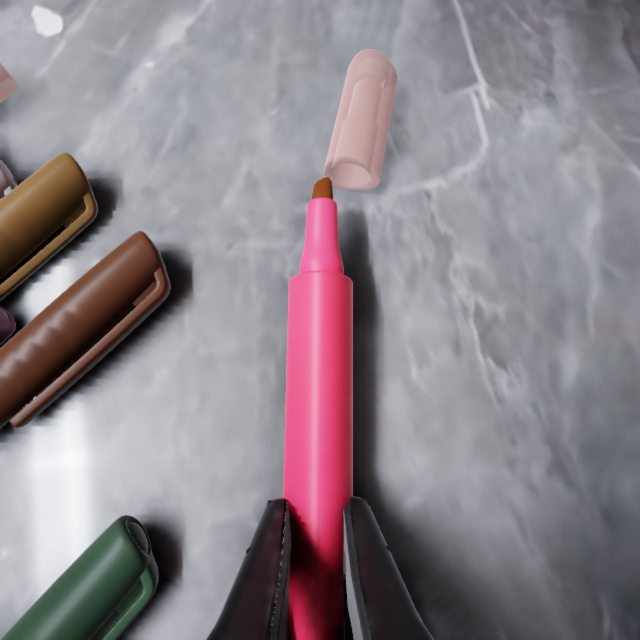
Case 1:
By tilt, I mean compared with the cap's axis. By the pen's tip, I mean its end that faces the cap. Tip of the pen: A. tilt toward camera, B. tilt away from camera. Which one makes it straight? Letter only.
B
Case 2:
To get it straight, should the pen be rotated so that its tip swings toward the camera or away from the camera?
Away from the camera
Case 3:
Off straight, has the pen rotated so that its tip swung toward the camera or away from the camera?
Toward the camera
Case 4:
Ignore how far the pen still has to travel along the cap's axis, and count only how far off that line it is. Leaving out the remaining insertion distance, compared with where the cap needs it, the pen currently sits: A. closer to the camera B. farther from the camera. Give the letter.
A
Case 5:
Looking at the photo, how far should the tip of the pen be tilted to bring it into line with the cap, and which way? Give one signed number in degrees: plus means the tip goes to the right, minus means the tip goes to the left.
11°
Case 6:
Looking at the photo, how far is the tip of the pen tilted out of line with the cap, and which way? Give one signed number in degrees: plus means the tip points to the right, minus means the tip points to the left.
-11°
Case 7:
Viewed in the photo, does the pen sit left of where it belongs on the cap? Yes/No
Yes
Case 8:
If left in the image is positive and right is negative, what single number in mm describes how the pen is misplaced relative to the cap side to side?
+6 mm
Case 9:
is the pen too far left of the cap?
yes
